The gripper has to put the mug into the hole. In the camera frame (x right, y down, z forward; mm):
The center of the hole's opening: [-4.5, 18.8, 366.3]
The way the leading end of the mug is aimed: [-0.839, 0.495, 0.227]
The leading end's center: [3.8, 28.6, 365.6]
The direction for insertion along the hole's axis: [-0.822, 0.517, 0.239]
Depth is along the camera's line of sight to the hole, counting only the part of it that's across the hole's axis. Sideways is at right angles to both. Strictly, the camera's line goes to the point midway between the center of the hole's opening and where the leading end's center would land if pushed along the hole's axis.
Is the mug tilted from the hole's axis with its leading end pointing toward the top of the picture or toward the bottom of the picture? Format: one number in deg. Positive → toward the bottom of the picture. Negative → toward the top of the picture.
-1.6

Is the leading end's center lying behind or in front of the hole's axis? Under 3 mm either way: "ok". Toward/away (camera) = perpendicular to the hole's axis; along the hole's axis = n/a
ok

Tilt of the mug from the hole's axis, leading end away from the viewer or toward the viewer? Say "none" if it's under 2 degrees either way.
none

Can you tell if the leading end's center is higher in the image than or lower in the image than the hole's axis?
Lower
